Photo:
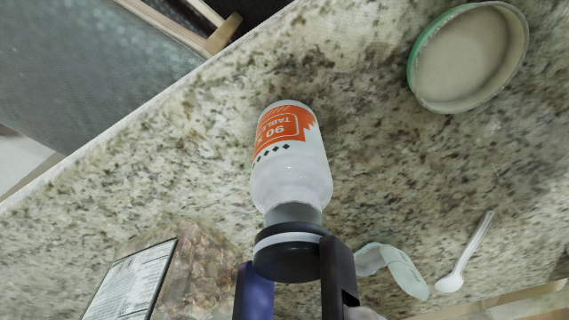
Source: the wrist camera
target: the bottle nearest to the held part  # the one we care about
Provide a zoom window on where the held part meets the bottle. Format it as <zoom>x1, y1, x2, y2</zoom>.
<zoom>220, 180, 340, 300</zoom>
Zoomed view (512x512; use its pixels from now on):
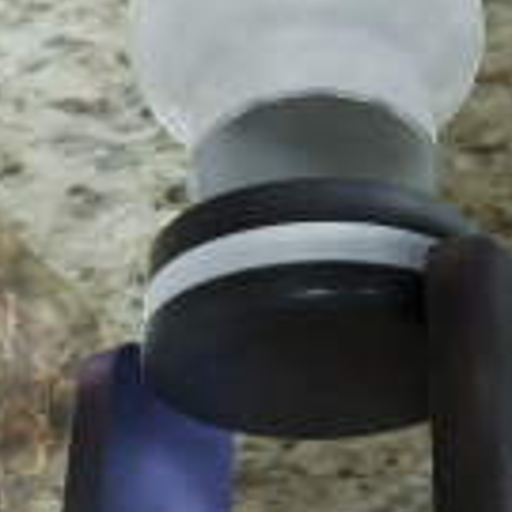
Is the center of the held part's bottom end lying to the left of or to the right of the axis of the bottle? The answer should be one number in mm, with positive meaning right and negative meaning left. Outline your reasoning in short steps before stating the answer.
Leading end at (316, 262), bottle at (314, 178)
Gap along the axis ≈ 9.5 mm
Pushed straight on, it lands at (312, 199)
Its miss has a component of 2.8 px left
Scale that way ≈ 7.99 px/mm
Offset = 2.8 / 7.99 = 0.4 mm
=> -0.4
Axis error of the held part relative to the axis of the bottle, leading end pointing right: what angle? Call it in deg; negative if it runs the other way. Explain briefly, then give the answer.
Leading end at (316, 262)
10 mm back along its center line: (319, 344)
If it were straight, that would be at (320, 336)
The difference has a component of 1.3 px left
At about 8.87 px/mm, that's 1.3 / 8.87 = 0.1 mm
Its tail end leans asin(0.1 / 10) = 1° that way, so its leading end points right
=> +1
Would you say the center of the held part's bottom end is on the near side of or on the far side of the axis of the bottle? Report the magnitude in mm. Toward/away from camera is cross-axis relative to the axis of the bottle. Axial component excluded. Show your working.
Leading end at (316, 262), bottle at (314, 178)
Gap along the axis ≈ 9.5 mm
Pushed straight on, it lands at (312, 199)
Its miss has a component of 21.4 px to the far side
Scale that way ≈ 5.25 px/mm
Offset = 21.4 / 5.25 = 4.1 mm
=> 4.1 mm to the far side
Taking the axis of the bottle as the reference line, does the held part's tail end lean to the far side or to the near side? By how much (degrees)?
10° to the far side
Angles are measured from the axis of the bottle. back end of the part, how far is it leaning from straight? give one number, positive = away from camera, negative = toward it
+10°
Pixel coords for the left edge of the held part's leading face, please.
(148, 269)
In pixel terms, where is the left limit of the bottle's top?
(186, 185)
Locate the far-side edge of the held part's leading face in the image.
(320, 333)
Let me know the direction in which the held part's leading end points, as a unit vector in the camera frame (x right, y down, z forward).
[-0.02, -0.72, 0.69]
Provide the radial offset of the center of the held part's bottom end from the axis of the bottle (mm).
4.1
